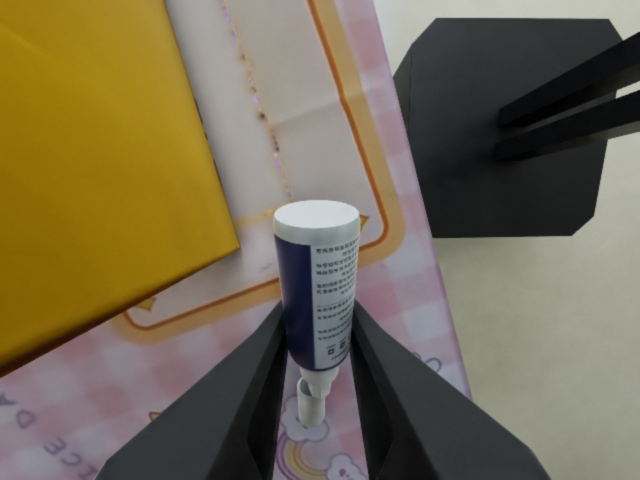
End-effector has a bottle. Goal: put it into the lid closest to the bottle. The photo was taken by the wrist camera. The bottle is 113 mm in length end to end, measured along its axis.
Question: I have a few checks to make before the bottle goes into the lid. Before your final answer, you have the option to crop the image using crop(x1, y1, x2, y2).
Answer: crop(250, 290, 380, 420)
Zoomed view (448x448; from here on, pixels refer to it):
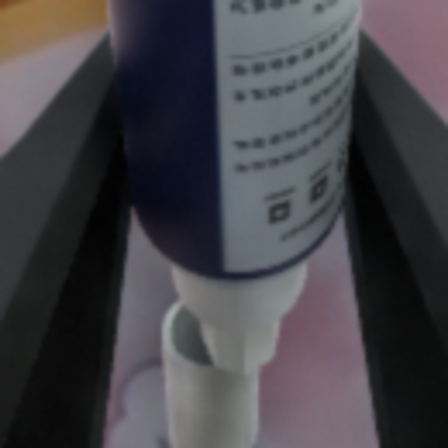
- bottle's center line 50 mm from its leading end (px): (237, 139)
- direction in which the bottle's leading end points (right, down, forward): [0.01, 0.89, 0.46]
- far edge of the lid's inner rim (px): (211, 294)
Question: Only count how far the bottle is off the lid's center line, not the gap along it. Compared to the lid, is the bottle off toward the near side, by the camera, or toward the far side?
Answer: Toward the near side, 6.0 mm.
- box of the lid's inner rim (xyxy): [170, 294, 252, 365]
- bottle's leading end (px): (241, 330)
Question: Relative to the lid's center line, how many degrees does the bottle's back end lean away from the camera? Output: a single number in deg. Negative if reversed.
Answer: -19
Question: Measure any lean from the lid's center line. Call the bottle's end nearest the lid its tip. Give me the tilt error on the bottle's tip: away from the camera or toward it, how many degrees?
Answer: Away from the camera, 19°
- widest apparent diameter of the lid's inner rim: 83 px
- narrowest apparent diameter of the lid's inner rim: 70 px
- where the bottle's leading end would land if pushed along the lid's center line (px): (241, 355)
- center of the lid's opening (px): (211, 327)
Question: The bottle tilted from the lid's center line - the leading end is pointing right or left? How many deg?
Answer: right, 1°
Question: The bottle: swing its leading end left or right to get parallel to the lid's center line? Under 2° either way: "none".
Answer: none
